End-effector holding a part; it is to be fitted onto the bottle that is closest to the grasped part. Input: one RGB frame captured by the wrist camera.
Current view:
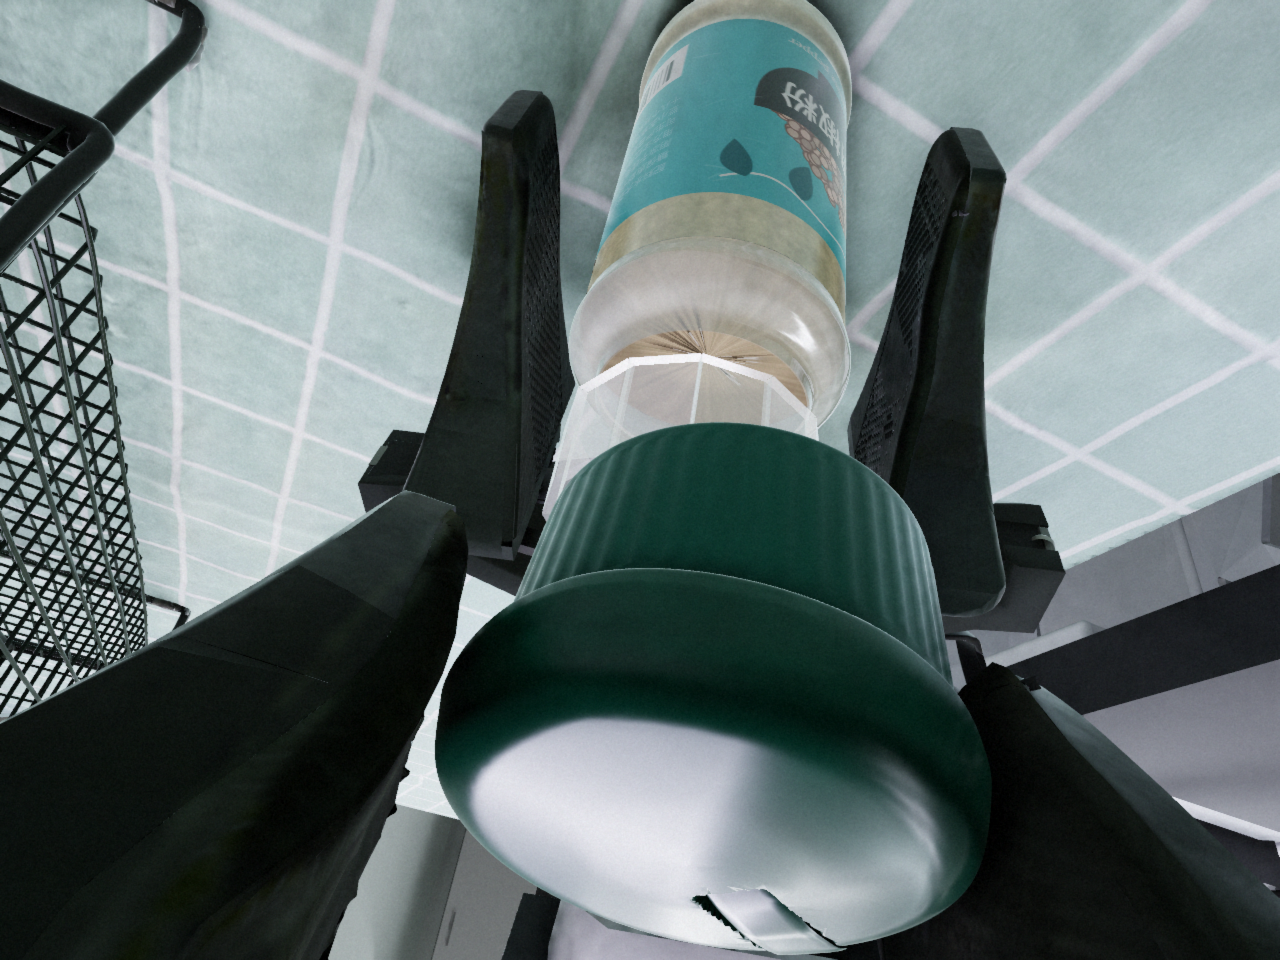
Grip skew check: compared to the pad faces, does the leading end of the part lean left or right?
Right

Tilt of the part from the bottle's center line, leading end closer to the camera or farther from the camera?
Farther

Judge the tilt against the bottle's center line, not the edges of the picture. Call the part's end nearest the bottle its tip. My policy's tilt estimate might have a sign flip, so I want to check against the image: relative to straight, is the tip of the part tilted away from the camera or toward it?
The tip is tilted away from the camera.

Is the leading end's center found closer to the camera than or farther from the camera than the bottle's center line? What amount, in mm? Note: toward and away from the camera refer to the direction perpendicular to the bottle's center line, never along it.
14 mm closer

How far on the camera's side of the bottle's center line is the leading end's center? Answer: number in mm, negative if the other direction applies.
14

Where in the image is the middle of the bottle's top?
(677, 533)

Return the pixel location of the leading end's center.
(730, 576)

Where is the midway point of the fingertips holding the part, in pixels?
(697, 677)

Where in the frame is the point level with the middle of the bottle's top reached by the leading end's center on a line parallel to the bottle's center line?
(741, 463)
